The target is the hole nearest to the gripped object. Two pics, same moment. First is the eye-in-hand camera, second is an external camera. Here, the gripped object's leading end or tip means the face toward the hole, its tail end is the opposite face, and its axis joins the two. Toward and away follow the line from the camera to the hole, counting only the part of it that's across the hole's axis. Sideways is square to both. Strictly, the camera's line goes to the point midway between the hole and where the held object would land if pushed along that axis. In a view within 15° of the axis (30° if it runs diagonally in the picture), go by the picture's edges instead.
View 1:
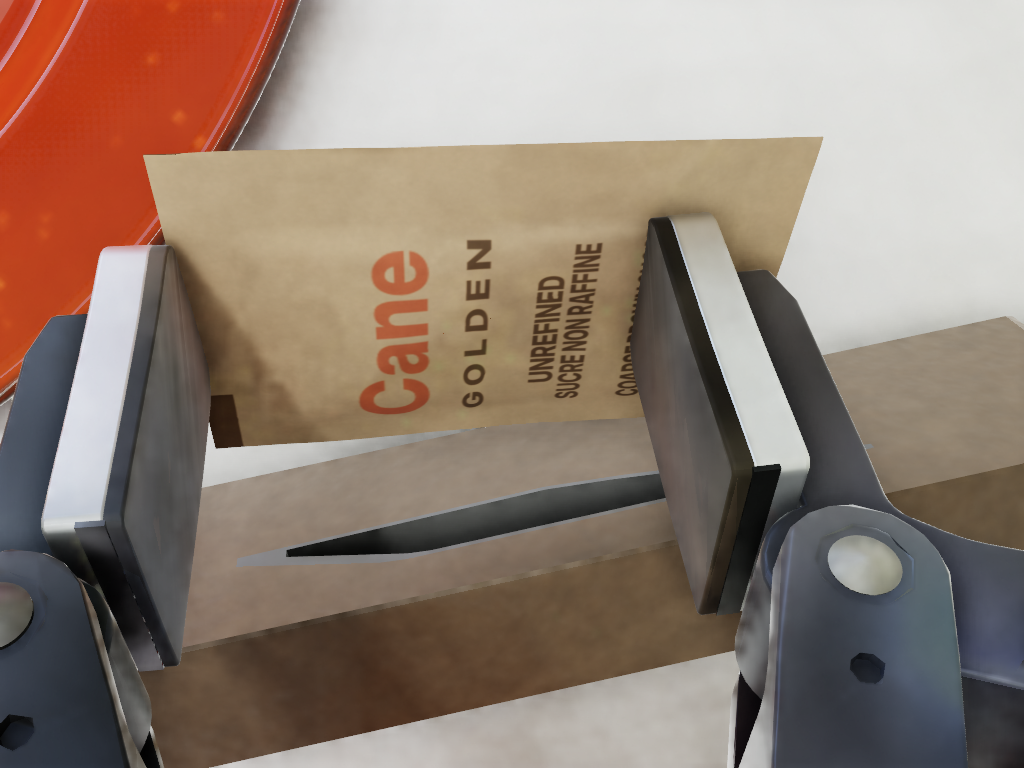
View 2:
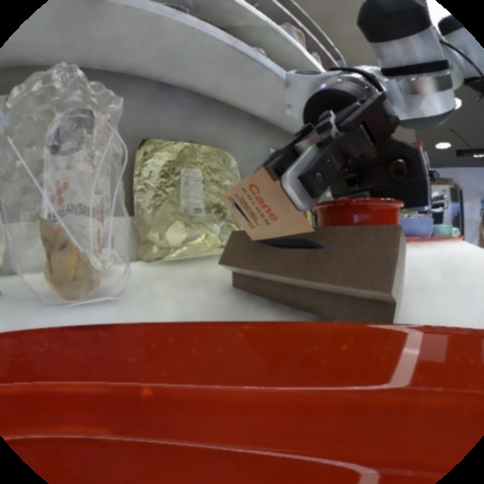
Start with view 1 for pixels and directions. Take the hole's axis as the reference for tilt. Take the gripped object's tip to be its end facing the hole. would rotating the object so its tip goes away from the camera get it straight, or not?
no
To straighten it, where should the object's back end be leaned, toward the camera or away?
It should be leaned away from the camera.
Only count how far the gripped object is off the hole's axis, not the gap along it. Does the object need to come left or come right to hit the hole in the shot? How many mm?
Right, 7.0 mm
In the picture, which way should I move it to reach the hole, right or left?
right
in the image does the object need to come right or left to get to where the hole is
right
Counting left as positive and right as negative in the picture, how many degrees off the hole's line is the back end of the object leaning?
-10°
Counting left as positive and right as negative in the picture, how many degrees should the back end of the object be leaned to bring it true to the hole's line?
10°
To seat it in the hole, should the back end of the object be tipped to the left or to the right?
left
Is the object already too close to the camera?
No
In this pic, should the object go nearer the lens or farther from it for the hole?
Nearer
